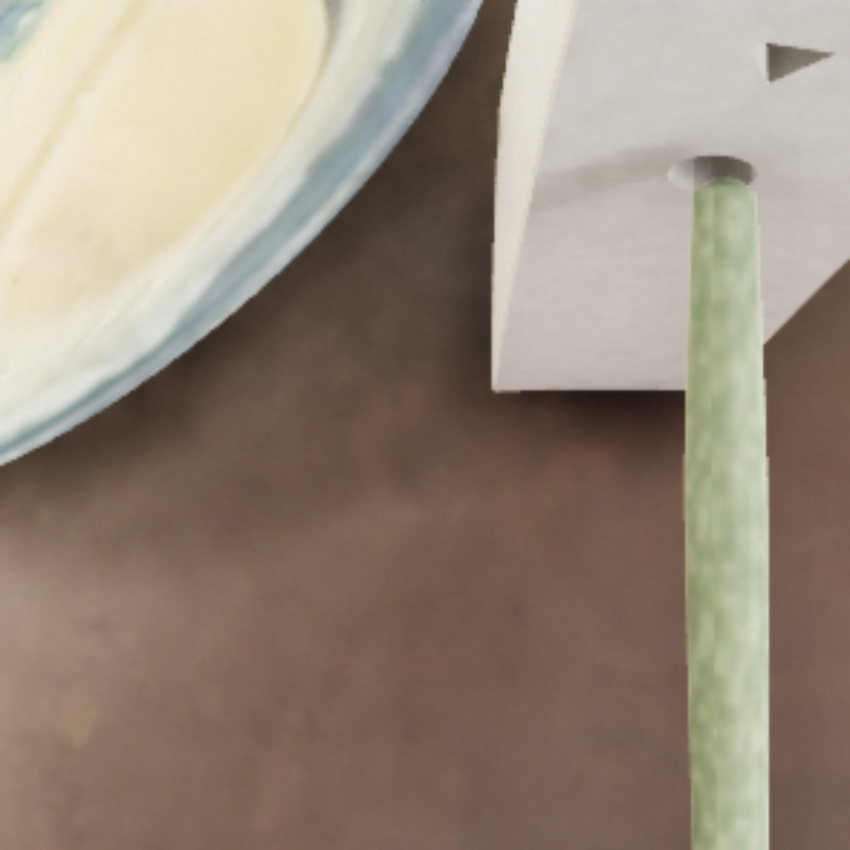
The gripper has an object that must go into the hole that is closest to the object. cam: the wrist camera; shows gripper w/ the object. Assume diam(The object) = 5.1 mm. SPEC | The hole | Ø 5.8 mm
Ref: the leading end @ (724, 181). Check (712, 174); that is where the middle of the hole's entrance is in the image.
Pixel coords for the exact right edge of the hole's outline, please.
(757, 174)
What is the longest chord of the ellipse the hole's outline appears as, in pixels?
88
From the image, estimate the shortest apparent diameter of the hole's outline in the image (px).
37
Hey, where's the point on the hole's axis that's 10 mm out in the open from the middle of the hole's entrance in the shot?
(713, 297)
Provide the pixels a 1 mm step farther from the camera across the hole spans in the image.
6.4
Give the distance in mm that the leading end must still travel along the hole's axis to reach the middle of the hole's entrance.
3.1 mm
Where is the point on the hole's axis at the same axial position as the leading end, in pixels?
(712, 211)
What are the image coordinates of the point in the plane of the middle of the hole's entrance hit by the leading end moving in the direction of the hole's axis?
(723, 143)
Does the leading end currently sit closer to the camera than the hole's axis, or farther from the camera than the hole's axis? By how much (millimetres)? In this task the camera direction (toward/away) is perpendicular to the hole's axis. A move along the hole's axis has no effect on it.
4.6 mm closer
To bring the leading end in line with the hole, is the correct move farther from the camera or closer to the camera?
Farther
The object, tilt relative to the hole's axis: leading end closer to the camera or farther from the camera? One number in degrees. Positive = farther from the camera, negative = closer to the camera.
-8.6
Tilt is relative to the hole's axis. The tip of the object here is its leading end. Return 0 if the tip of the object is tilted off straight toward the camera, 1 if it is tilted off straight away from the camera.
0
